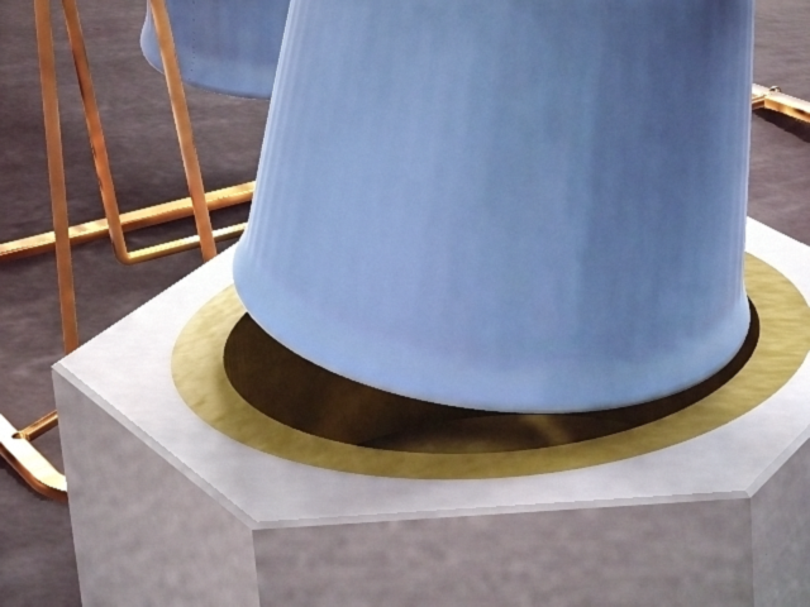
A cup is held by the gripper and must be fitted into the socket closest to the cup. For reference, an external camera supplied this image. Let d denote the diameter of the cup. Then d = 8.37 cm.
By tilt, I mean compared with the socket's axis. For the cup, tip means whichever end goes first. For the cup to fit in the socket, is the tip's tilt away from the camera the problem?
Yes

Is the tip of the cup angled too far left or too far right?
Too far left

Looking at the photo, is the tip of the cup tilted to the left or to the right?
To the left.
